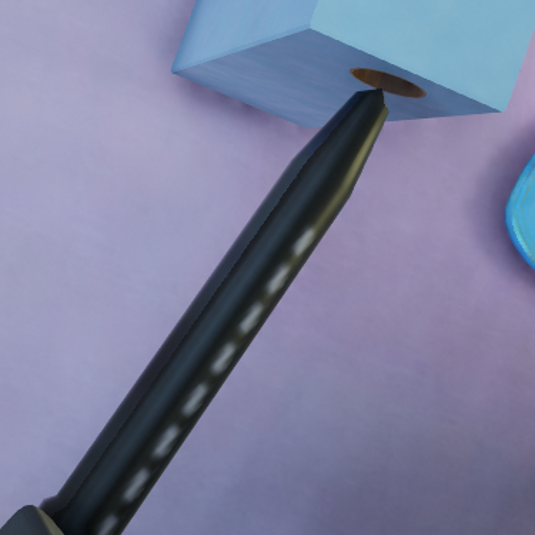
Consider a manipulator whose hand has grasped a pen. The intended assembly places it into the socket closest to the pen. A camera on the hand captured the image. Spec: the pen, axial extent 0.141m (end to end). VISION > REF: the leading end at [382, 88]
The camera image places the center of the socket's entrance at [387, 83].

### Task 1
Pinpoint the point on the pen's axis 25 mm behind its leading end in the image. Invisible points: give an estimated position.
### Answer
[289, 223]
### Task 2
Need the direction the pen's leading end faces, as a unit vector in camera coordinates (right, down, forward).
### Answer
[0.57, -0.81, 0.13]
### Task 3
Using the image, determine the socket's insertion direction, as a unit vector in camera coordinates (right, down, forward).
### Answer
[0.35, -0.94, 0.07]
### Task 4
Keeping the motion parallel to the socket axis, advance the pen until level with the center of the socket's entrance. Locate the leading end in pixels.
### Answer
[387, 74]
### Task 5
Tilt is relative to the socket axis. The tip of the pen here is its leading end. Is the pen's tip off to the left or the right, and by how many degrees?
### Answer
The right, 14°
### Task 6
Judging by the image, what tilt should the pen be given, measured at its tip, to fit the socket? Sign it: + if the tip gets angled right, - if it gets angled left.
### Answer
-14°
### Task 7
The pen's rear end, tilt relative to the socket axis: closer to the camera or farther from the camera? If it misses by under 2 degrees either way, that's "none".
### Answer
closer
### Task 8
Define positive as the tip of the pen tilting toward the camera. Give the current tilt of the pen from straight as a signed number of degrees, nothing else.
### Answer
-6
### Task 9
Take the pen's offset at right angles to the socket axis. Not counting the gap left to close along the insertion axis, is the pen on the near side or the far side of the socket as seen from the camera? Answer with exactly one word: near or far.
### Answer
near
